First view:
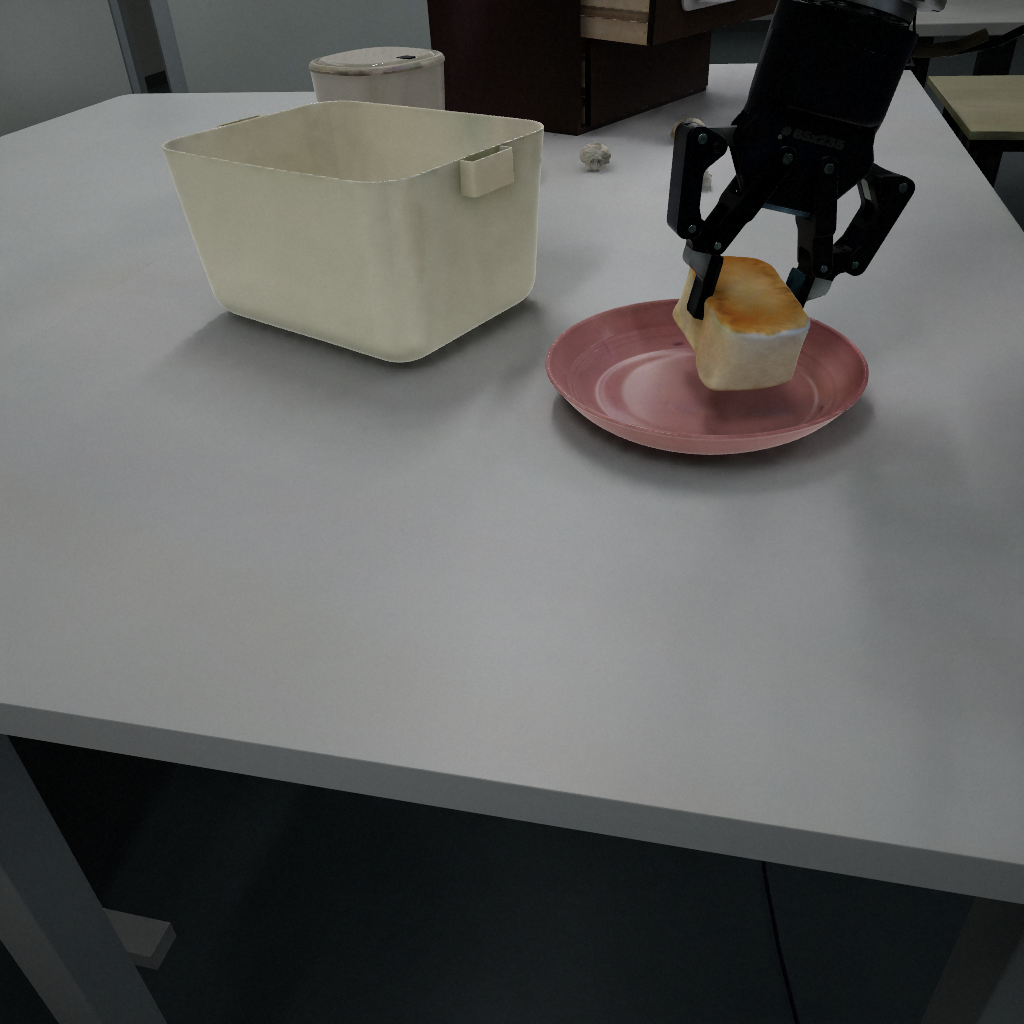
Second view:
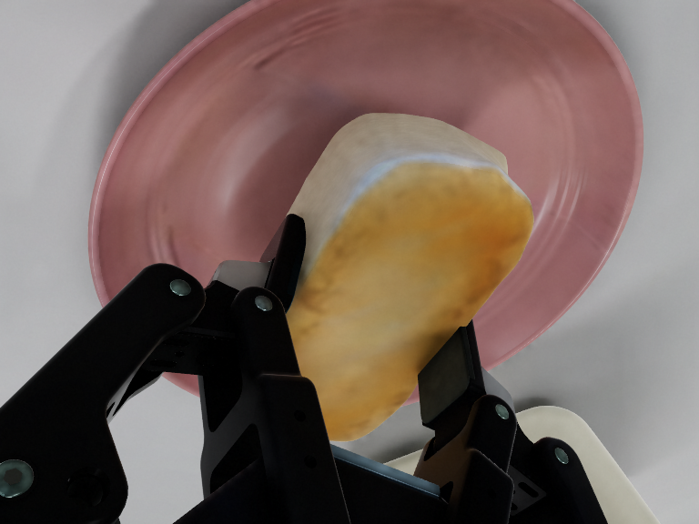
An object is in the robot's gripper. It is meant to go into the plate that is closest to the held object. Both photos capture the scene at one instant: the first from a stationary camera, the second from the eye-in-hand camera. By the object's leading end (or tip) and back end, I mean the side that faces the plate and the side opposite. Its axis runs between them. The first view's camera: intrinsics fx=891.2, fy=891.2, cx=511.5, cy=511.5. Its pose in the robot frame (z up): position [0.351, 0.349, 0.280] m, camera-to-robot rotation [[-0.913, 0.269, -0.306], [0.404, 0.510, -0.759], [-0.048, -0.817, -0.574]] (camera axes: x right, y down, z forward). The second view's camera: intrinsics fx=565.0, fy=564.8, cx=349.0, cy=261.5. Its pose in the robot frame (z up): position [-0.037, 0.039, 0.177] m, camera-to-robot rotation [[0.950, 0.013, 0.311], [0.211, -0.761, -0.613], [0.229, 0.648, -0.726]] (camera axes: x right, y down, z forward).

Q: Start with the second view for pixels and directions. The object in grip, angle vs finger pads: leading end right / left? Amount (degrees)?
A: 13° left
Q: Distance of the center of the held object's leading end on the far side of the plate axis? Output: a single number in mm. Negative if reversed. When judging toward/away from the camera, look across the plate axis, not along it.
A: -13.9
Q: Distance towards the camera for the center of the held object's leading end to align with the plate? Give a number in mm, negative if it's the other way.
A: -13.9
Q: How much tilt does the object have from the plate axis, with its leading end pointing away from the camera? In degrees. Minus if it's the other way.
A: 6
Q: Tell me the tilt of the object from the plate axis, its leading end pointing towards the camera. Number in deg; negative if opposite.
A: -6
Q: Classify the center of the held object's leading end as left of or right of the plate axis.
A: left
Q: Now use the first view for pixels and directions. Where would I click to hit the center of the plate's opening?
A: [702, 357]
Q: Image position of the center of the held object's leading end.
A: [731, 346]
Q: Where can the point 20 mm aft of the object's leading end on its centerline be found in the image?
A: [736, 317]
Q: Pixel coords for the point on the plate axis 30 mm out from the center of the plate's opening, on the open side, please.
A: [706, 313]
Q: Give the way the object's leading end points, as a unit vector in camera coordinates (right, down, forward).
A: [-0.02, 0.77, 0.64]
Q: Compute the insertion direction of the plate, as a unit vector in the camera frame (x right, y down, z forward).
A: [0.05, 0.82, 0.57]
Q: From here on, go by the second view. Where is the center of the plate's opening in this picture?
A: [386, 258]
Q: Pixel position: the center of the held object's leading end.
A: [353, 255]
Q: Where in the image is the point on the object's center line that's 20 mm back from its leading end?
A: [367, 291]
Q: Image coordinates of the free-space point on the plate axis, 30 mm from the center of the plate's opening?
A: [412, 317]
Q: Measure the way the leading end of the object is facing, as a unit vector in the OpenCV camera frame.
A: [-0.22, -0.57, 0.79]
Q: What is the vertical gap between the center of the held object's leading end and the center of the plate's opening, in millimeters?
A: 6.6
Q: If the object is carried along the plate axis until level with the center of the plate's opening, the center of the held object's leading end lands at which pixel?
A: [348, 243]
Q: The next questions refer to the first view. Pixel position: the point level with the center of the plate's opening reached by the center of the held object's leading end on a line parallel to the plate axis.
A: [730, 356]
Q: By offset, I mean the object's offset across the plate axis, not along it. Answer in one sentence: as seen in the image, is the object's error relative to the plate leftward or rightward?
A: Its error is rightward.
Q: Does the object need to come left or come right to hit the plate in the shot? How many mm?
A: Left, 17.0 mm
